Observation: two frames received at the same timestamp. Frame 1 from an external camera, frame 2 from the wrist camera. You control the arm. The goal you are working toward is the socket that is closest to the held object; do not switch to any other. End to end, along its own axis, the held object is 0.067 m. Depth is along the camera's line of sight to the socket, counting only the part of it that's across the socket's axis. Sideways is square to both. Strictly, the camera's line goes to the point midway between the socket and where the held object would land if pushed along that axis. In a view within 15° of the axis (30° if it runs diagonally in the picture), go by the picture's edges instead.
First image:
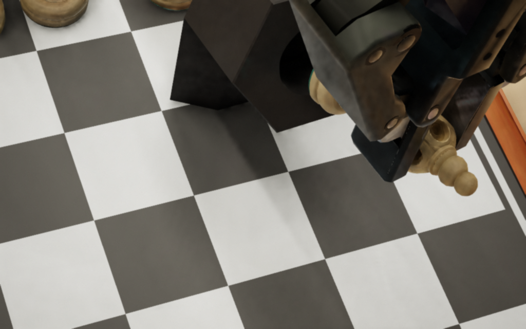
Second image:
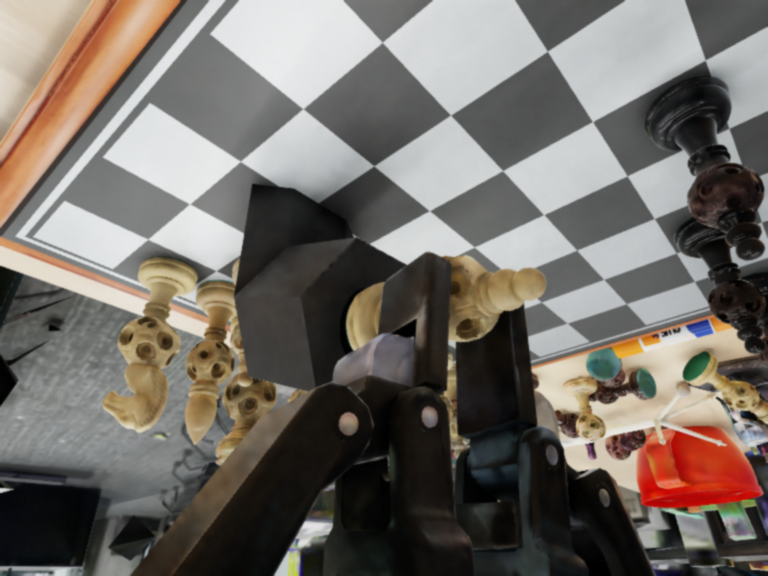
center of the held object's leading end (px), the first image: (338, 67)
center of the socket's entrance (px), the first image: (316, 59)
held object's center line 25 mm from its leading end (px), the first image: (386, 111)
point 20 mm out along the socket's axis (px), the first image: (343, 90)
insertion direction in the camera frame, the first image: [-0.41, -0.58, 0.71]
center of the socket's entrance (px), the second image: (370, 325)
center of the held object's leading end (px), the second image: (380, 327)
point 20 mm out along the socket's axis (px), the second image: (411, 328)
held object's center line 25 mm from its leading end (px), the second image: (425, 312)
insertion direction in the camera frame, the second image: [-0.68, 0.01, 0.73]
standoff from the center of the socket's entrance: 9 mm
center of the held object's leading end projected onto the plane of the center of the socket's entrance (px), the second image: (362, 326)
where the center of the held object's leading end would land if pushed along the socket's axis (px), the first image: (326, 53)

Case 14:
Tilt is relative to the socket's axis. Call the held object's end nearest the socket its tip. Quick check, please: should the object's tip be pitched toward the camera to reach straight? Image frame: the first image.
No

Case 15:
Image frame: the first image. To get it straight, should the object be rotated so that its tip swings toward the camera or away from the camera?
Away from the camera

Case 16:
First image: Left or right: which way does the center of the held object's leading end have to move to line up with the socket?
left

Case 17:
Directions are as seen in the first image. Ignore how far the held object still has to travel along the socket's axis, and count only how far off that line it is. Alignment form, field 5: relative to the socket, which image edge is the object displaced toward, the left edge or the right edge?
Right edge

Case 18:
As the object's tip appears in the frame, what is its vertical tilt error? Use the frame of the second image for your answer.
Tip tilted down

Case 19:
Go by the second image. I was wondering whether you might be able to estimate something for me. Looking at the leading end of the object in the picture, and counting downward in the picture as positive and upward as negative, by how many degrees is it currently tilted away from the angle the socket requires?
+12°
